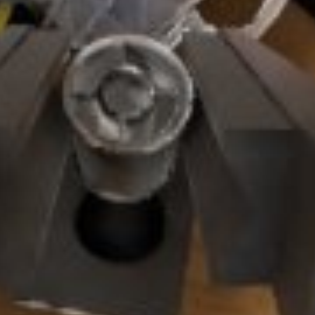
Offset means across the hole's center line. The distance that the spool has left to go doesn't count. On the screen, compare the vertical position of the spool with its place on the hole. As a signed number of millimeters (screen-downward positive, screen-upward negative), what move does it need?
+12 mm
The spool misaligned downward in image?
No
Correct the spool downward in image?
Yes
